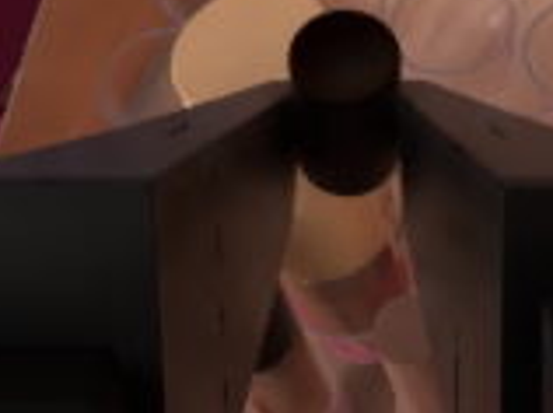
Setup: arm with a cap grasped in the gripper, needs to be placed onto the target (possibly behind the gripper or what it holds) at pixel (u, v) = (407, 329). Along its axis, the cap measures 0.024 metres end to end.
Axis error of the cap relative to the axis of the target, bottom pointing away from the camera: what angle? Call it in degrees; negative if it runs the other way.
7
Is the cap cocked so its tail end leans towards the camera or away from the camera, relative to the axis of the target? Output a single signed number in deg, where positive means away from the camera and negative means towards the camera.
-7
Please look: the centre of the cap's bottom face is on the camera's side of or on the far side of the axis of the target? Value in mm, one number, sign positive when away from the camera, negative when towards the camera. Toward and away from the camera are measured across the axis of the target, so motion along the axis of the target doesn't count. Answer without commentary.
8.0
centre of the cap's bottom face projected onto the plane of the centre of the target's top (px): (400, 278)
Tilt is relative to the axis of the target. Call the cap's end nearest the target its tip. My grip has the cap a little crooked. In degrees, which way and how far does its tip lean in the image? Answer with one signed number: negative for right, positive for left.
10°
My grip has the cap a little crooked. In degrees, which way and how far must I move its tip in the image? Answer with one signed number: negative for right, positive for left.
-10°
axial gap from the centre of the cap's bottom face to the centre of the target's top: 34.7 mm
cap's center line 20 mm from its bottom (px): (344, 67)
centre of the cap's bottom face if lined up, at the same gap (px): (354, 202)
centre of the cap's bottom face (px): (348, 151)
